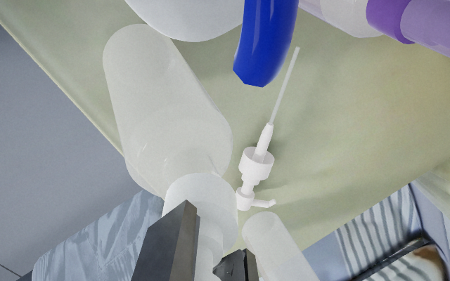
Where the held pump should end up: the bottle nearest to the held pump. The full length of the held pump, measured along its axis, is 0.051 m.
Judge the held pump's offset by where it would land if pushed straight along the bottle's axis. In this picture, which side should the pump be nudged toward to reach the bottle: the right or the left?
It should be nudged toward the right.
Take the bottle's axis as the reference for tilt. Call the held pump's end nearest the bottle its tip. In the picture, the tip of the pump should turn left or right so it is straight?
left
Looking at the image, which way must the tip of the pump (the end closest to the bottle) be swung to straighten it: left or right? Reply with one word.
left
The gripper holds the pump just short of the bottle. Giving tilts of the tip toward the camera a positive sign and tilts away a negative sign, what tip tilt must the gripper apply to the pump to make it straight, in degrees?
+8°
